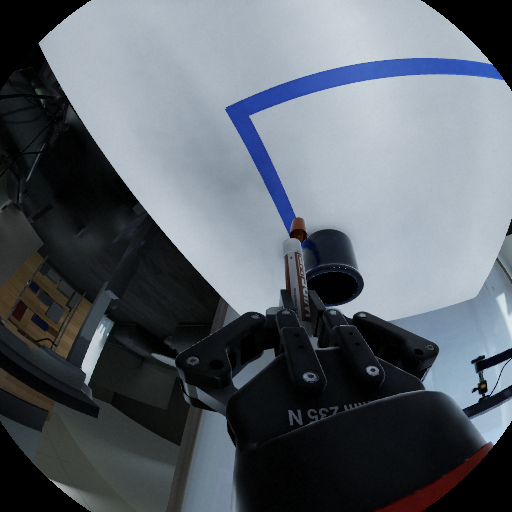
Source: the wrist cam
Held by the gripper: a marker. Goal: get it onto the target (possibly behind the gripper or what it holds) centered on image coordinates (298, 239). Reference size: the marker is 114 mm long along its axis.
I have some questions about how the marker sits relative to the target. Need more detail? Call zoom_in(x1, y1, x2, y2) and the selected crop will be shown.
zoom_in(240, 200, 340, 300)
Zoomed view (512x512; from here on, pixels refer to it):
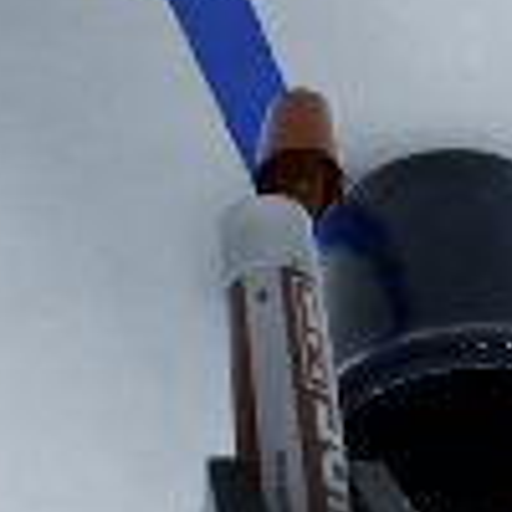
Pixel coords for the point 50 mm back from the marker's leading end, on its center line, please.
(290, 459)
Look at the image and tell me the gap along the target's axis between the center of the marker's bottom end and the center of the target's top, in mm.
13.2 mm
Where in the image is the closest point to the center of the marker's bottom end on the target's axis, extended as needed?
(298, 247)
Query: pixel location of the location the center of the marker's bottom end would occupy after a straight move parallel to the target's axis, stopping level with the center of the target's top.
(265, 182)
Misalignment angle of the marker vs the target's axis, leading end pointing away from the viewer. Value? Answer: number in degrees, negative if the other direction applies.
-5
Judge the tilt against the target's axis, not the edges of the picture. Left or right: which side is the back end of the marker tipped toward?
Right
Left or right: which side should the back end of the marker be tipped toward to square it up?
Left
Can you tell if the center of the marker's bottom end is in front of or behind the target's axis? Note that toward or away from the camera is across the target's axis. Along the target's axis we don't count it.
in front
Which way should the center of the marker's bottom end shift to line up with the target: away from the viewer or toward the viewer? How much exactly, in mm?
away, 4.7 mm
